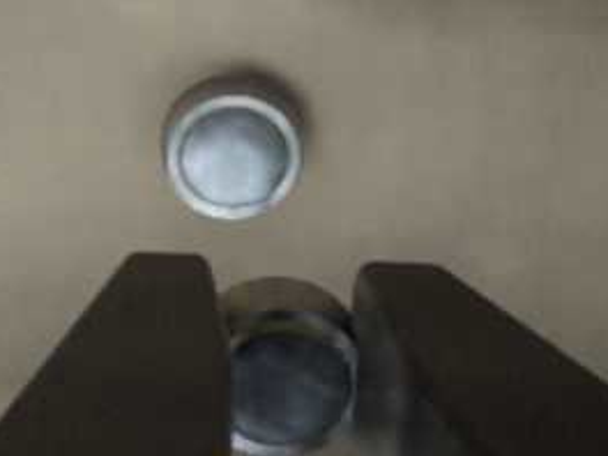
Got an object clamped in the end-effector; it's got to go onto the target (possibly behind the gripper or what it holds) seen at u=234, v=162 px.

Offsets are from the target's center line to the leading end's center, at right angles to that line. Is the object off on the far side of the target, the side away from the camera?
No
